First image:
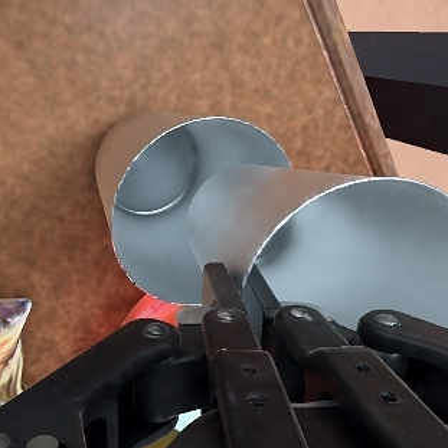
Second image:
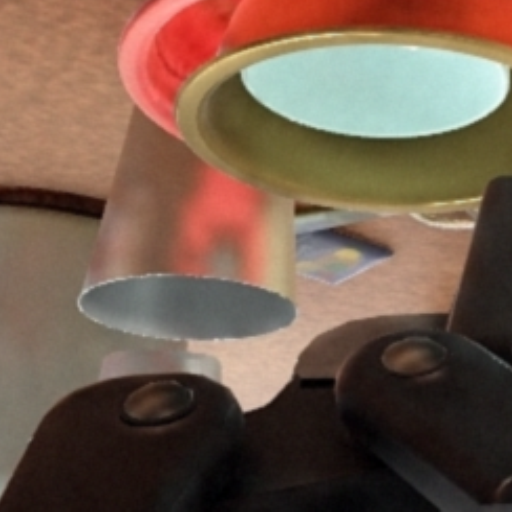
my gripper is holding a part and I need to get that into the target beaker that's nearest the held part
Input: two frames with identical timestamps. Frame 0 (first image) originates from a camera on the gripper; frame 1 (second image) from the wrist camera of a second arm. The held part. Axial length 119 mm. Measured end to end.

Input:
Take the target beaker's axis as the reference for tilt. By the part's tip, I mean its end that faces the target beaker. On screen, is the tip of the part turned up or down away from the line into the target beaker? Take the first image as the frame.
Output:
down
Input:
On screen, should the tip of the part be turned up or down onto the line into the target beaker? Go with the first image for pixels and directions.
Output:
up
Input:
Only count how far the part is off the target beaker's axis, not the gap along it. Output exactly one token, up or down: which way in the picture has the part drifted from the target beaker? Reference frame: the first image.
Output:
up
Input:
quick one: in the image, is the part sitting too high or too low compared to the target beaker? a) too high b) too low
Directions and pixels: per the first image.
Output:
a
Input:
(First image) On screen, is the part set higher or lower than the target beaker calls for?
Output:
higher
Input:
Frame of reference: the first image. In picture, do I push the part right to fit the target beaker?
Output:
No
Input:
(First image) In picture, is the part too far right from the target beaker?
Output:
Yes
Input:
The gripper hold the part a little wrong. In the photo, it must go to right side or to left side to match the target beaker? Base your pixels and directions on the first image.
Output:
Left side
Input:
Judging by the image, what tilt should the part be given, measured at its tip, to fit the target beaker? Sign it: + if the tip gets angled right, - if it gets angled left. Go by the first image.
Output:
-7.0°
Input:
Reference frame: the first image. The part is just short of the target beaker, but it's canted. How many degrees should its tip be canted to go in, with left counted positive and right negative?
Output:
+7.0°
